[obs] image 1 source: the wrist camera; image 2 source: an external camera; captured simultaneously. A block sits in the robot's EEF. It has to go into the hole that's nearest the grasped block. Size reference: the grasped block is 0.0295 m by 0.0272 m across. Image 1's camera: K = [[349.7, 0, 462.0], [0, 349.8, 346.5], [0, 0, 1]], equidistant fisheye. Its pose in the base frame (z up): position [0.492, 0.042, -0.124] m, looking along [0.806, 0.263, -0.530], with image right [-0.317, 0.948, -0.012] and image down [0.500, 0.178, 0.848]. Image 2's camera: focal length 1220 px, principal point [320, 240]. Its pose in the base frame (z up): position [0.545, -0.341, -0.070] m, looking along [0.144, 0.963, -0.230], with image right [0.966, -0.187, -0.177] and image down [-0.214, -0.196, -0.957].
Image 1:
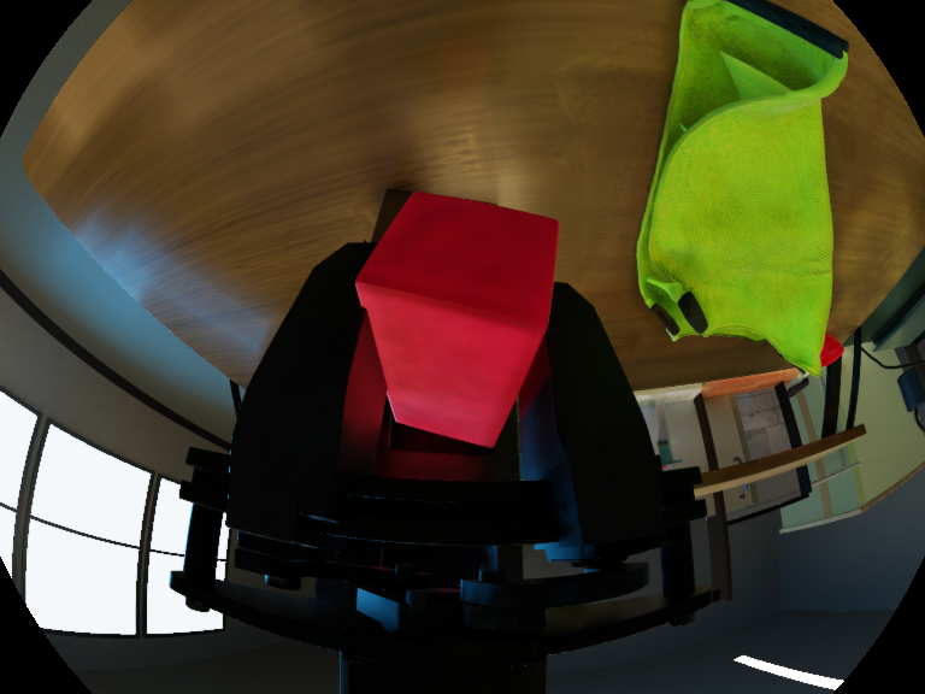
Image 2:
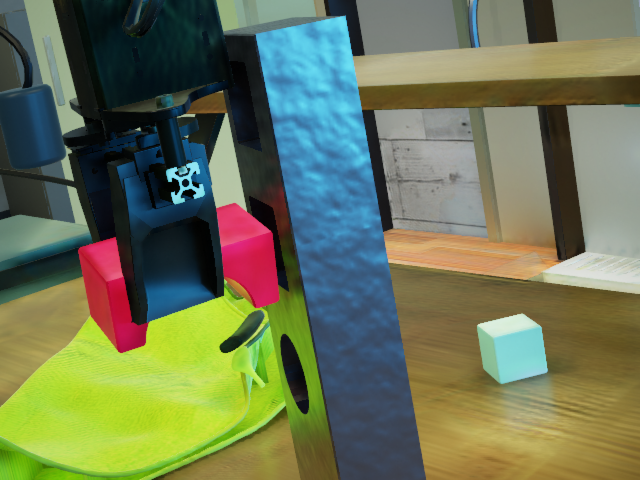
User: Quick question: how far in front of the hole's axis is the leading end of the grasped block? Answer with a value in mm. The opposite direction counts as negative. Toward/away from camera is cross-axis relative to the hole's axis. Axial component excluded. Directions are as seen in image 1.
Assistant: -3
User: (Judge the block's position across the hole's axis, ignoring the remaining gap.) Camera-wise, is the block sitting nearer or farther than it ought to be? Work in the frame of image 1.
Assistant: farther
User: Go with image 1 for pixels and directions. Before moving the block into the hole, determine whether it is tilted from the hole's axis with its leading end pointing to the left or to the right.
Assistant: Right
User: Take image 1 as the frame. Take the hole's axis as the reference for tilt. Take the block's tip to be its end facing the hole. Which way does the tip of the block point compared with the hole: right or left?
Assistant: Right
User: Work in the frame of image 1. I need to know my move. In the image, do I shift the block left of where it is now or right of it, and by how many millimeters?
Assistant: Left of it, 2 mm
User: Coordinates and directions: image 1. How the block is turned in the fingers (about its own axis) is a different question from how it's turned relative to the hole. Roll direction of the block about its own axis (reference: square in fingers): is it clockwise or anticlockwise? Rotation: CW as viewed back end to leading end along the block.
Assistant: Clockwise
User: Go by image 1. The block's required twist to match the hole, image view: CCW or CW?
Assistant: CCW
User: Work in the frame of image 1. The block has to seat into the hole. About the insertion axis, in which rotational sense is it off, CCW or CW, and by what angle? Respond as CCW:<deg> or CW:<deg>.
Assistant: CW:14
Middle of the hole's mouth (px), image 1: [444, 406]
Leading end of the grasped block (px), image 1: [455, 395]
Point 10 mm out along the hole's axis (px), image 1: [449, 393]
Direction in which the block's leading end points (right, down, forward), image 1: [-0.05, 0.54, 0.84]
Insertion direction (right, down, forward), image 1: [-0.19, 0.52, 0.83]
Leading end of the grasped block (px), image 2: [258, 250]
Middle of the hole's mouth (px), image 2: [268, 242]
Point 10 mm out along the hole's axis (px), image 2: [241, 249]
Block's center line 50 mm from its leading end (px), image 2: [122, 292]
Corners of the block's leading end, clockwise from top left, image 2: [236, 201], [273, 230], [280, 301], [244, 269]
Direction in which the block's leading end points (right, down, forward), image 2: [0.88, -0.27, 0.39]
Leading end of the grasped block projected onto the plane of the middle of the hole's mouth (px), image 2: [267, 248]
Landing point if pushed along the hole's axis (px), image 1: [453, 399]
